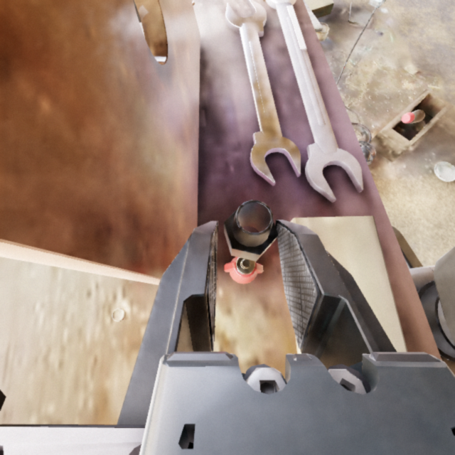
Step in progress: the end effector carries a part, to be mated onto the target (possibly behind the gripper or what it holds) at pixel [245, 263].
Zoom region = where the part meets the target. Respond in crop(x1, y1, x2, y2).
crop(210, 200, 310, 300)
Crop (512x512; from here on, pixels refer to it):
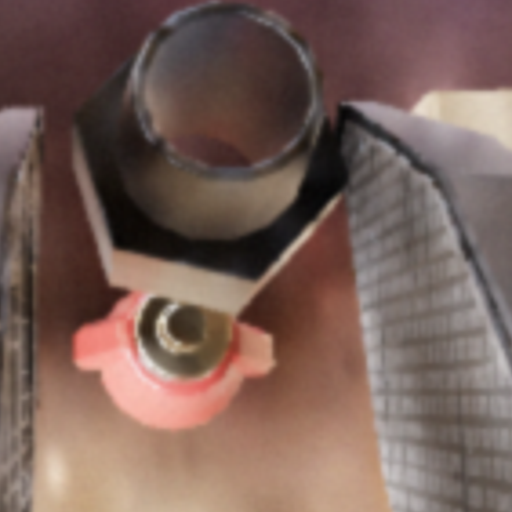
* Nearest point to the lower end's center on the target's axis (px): [197, 299]
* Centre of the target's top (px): [185, 324]
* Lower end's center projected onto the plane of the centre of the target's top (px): [184, 231]
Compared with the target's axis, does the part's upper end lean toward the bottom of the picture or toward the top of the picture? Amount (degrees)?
Down, 0.1°
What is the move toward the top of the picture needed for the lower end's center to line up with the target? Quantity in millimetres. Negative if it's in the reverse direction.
-10.4
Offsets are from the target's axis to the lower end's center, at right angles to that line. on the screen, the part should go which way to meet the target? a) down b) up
a
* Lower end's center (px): [195, 195]
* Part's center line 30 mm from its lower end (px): [228, 87]
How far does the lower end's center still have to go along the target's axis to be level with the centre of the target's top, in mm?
Unclear when looking along the axis: roughly 9 to 23 mm. A side view would settle it.
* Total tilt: 0.4°
